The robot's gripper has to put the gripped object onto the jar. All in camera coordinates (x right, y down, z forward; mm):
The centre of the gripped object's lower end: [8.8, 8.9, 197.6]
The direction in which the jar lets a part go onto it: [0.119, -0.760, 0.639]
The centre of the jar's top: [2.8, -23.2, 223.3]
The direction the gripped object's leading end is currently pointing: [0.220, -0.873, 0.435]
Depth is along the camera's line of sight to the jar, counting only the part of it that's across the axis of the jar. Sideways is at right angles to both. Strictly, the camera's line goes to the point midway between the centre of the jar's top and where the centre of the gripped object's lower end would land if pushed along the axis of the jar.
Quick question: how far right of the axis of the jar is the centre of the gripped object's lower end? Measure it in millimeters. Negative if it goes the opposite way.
11
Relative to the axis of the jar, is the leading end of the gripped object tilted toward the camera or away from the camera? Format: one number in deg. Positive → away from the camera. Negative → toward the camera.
-14
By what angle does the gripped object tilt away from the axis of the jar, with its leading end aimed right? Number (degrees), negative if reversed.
5
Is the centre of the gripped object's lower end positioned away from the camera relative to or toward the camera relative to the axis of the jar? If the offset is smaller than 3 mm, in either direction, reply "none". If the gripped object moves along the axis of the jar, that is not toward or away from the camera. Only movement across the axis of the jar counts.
none
